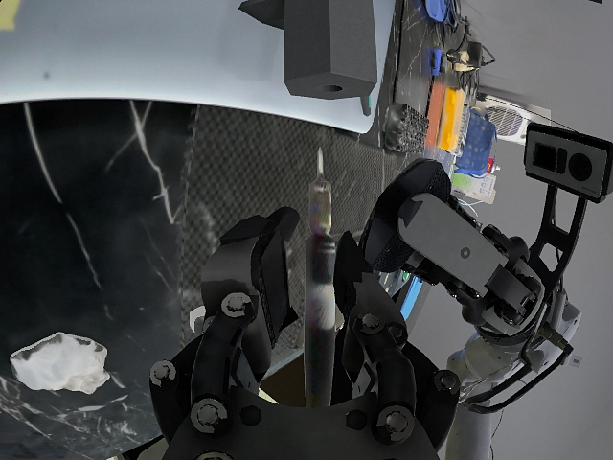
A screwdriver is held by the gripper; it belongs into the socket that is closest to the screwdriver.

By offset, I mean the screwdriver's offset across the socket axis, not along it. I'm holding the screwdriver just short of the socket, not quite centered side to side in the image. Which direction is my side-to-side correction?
Rightward.
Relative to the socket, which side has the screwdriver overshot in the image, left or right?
Left
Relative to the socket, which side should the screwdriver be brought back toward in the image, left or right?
Right
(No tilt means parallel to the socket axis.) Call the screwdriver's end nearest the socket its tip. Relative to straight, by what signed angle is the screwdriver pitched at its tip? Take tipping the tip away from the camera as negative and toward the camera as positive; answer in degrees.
-17°
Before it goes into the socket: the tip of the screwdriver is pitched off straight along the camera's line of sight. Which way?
Away from the lens
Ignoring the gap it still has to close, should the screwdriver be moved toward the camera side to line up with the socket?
Yes
